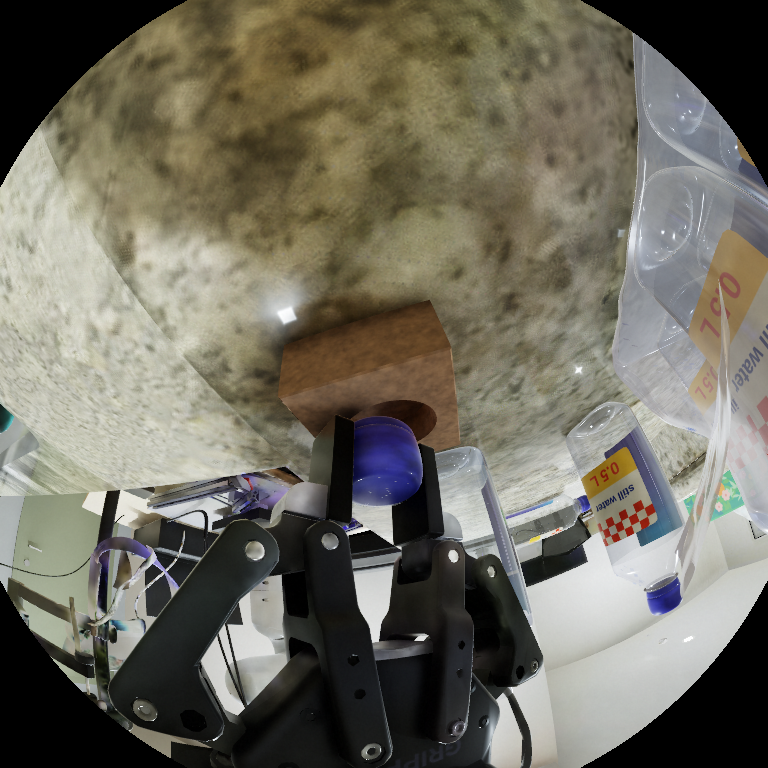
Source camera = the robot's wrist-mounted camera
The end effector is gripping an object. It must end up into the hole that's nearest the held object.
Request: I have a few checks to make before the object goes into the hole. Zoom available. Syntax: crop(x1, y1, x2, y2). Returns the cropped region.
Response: crop(220, 350, 470, 600)
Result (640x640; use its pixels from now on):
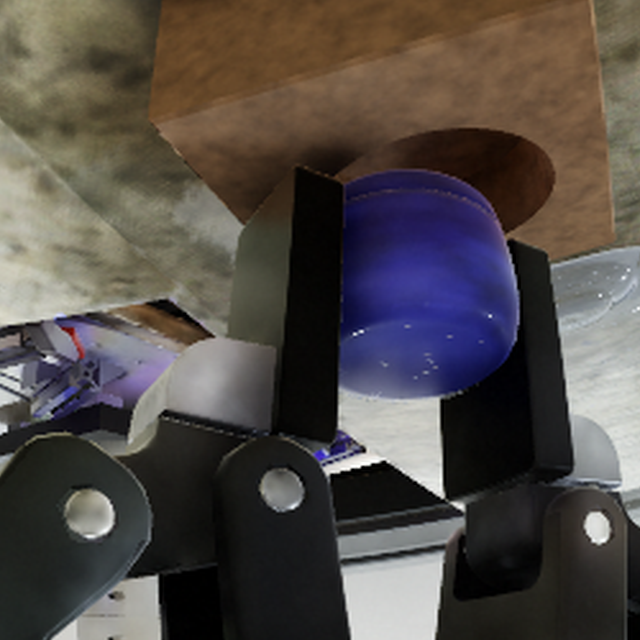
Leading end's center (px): (400, 229)
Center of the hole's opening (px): (440, 199)
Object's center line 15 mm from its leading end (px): (407, 312)
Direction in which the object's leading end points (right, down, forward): [-0.08, -0.65, 0.76]
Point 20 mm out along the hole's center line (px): (462, 317)
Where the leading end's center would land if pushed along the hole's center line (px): (396, 205)
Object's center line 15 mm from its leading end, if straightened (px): (414, 319)
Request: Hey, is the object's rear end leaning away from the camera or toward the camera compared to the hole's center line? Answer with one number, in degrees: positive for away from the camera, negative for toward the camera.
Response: -9.1
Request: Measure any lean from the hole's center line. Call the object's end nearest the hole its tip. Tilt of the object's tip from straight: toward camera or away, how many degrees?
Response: Away, 9.1°
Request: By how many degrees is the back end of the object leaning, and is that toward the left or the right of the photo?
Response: 2.7°, toward the left.
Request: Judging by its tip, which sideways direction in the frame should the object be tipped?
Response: Left
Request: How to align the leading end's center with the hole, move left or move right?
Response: Right
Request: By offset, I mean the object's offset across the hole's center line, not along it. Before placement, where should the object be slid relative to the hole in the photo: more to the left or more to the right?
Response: It should be slid more to the right.
